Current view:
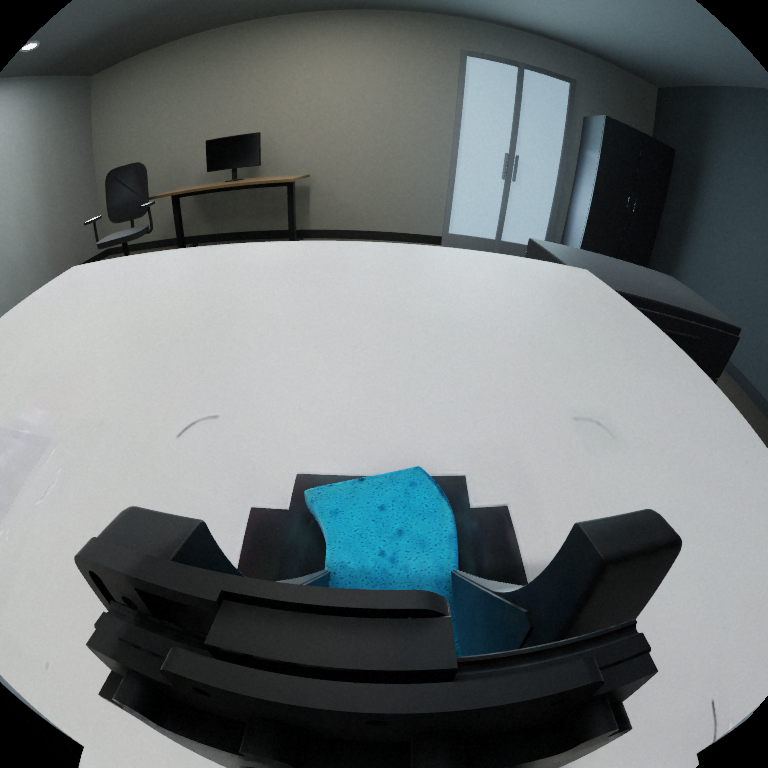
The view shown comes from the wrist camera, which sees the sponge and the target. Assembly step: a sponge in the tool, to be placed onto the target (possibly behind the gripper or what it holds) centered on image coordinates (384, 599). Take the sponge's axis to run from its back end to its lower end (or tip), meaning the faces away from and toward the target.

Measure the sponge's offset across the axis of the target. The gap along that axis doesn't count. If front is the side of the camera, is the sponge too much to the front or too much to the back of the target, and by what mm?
Too much to the back, 8.5 mm.
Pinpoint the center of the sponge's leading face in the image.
(388, 582)
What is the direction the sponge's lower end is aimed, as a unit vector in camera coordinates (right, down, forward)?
[-0.07, 0.79, 0.61]
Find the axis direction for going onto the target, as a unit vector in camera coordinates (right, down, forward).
[-0.06, 0.79, 0.61]
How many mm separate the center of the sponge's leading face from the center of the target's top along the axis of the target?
2.1 mm
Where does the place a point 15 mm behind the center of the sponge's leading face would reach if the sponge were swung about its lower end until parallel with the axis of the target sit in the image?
(390, 572)
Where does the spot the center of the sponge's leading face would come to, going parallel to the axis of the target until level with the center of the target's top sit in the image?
(388, 583)
